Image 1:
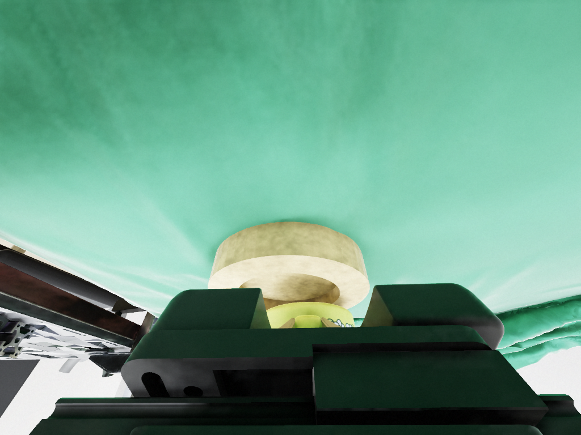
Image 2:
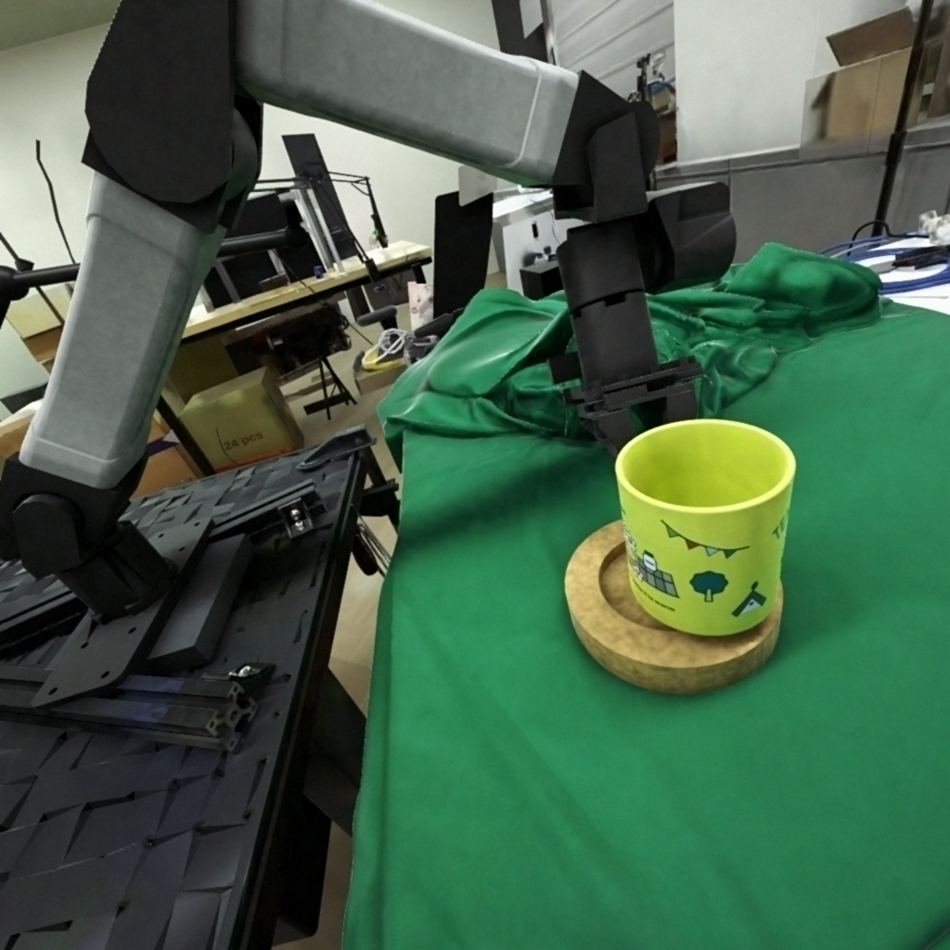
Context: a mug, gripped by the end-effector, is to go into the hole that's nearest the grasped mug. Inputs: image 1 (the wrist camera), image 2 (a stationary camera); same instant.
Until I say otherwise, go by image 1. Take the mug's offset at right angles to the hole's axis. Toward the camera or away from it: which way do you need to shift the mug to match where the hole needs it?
Toward

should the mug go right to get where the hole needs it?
no
